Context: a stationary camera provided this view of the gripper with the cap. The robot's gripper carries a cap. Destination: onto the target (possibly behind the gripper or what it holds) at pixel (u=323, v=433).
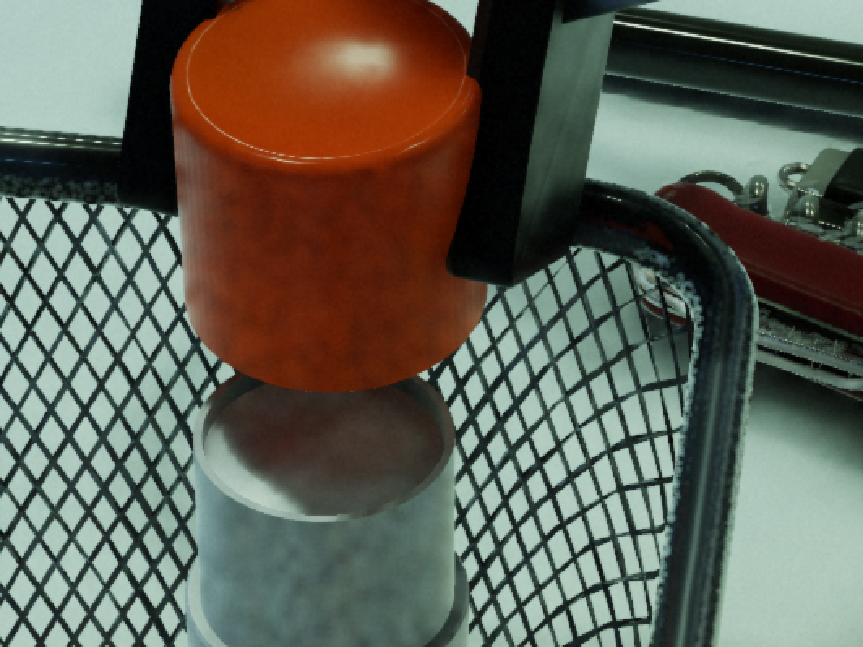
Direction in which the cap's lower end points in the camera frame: [0.04, 0.70, 0.71]

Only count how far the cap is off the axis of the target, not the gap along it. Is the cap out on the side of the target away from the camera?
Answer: Yes

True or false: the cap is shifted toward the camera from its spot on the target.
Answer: False

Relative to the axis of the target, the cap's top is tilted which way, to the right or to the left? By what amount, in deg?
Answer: 1° left

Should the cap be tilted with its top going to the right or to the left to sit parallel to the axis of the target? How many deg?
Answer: 1° right
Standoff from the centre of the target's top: 10.1 mm
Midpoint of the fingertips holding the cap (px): [344, 234]
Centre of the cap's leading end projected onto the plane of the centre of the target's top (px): [336, 378]
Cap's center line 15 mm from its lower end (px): [330, 161]
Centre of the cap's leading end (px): [335, 290]

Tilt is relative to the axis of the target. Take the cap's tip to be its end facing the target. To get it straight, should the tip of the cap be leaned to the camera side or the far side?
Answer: Lean it 4° to the camera side.

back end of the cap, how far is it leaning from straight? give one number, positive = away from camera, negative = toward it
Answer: -4°

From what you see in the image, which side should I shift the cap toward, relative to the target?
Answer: The left

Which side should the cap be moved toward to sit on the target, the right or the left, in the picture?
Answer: left
